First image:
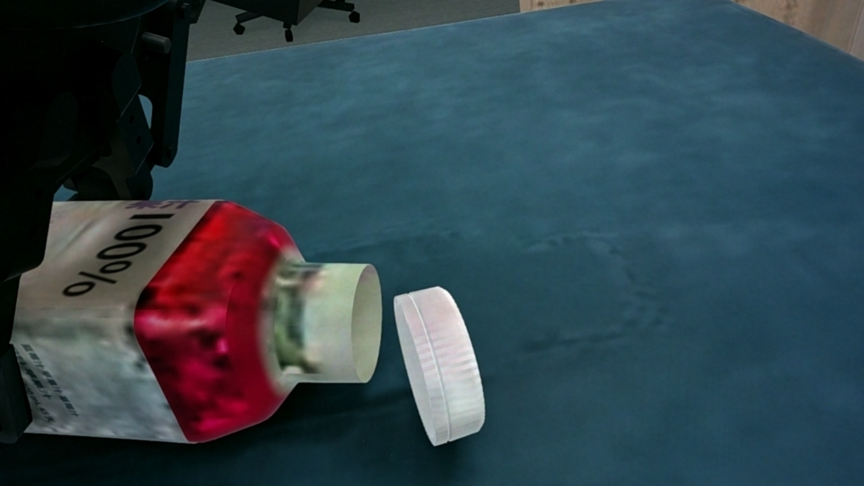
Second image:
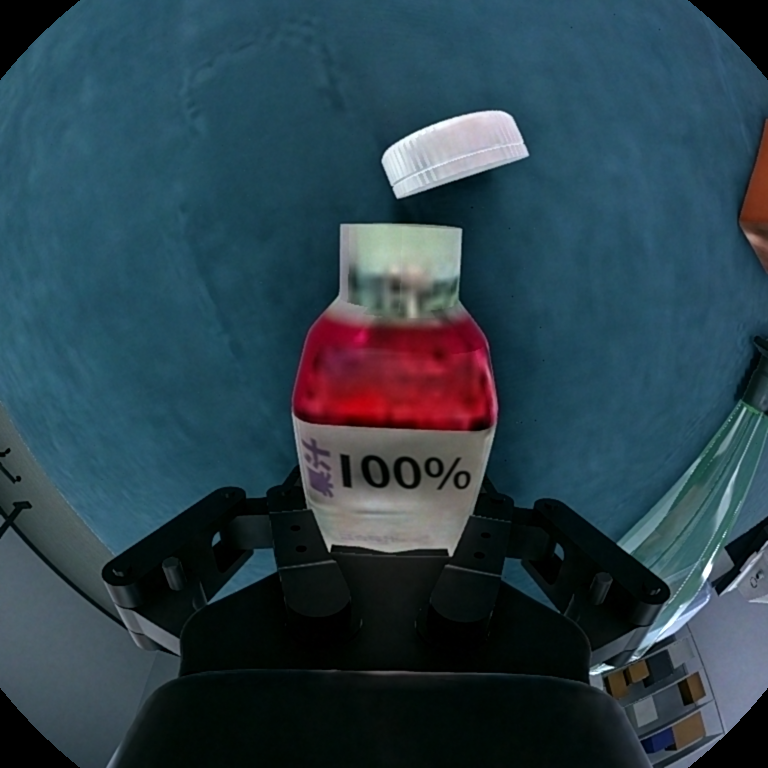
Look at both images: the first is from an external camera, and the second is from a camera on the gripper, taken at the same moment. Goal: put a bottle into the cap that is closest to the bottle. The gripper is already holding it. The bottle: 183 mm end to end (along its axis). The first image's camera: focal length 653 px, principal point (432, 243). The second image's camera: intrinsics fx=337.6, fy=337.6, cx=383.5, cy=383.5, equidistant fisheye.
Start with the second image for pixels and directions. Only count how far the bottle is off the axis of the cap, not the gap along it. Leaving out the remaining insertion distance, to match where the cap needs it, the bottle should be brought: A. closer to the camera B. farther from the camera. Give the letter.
B
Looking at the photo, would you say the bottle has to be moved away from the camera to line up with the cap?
Yes
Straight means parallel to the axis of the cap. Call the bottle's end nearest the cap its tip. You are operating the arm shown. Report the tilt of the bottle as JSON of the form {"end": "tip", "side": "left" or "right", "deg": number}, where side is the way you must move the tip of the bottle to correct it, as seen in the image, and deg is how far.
{"end": "tip", "side": "left", "deg": 24}
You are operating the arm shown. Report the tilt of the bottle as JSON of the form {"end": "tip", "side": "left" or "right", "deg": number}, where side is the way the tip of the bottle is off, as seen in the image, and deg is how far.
{"end": "tip", "side": "right", "deg": 24}
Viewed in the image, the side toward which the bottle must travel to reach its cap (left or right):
Right
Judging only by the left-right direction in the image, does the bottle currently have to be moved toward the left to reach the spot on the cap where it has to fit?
No
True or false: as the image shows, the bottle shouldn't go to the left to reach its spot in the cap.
True
